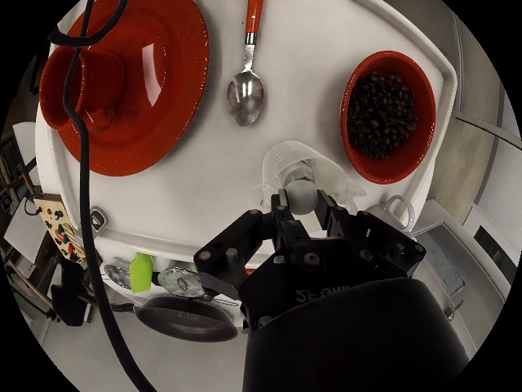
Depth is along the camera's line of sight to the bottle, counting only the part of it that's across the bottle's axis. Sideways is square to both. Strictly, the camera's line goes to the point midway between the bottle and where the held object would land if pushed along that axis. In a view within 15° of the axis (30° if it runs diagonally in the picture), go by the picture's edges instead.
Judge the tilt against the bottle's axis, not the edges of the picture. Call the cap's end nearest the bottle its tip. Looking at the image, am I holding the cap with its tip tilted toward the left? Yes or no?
No

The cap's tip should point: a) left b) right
a

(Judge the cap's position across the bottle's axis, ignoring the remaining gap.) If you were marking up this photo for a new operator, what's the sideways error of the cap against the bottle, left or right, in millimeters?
Left, 4.8 mm

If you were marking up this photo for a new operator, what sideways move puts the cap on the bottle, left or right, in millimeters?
Right, 4.8 mm

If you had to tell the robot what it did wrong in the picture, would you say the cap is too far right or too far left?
I'd say it's too far left.

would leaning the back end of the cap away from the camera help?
no

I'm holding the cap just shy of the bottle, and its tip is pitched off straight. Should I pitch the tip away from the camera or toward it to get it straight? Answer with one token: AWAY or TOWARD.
AWAY

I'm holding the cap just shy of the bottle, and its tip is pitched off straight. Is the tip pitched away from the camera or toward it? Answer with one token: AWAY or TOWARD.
TOWARD
